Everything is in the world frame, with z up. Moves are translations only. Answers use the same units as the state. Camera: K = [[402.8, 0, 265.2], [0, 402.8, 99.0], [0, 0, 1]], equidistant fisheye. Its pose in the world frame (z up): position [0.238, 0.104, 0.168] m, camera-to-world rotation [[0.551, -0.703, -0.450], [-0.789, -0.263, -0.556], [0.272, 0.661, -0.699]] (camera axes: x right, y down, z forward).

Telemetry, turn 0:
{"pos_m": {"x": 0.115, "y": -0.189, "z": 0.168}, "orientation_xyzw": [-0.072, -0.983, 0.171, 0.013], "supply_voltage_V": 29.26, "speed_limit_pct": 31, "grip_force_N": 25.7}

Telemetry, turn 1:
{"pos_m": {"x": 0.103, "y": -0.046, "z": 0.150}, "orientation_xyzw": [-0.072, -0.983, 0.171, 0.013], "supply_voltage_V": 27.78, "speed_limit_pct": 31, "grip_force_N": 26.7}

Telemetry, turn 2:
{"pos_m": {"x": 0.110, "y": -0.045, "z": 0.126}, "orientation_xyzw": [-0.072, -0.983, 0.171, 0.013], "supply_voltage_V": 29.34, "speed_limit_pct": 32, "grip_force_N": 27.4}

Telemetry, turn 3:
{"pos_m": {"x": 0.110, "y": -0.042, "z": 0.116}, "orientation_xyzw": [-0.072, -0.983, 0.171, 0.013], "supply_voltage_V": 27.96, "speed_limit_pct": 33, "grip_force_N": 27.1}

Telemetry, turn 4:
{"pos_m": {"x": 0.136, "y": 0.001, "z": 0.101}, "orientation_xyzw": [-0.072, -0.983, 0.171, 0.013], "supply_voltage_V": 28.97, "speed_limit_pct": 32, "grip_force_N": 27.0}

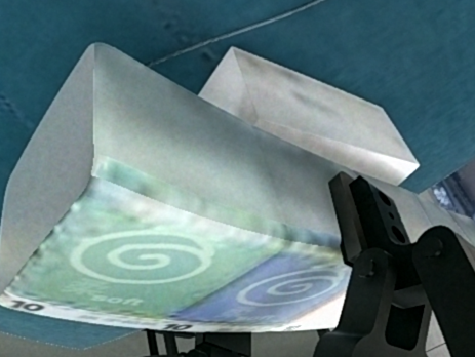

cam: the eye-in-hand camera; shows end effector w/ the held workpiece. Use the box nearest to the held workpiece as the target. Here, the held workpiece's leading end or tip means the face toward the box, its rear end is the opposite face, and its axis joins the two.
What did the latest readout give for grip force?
27.0 N

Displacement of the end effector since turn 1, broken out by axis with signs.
{"x": 0.033, "y": 0.047, "z": -0.049}

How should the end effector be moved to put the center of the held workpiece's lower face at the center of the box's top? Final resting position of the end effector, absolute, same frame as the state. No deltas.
{"x": 0.132, "y": -0.012, "z": 0.074}

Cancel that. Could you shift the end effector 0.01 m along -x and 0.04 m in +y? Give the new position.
{"x": 0.126, "y": 0.041, "z": 0.101}
